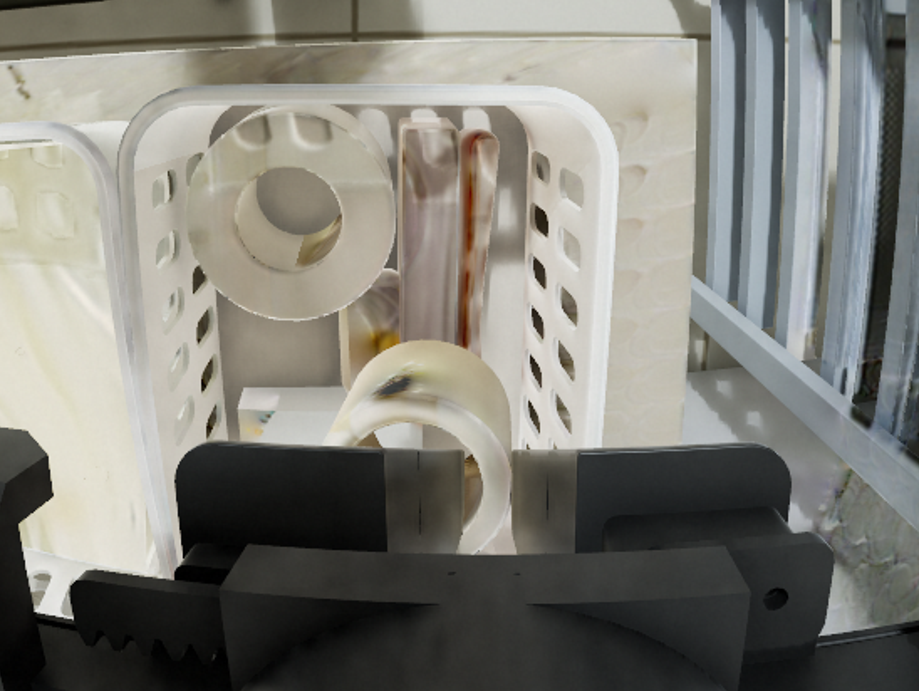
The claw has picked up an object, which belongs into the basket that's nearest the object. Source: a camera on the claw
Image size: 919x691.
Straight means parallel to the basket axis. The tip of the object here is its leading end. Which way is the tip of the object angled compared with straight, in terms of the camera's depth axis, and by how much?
Away from the camera, 6°

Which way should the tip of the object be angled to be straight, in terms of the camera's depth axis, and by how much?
Toward the camera, 6°

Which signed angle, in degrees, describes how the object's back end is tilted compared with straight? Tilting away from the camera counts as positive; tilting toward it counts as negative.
-6°

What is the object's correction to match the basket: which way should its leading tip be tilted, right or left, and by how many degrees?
Left, 8 degrees

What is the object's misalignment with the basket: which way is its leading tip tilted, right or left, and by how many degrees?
Right, 8 degrees

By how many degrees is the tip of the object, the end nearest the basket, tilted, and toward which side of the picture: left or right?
8° to the right

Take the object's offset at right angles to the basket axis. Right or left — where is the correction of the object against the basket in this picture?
Left
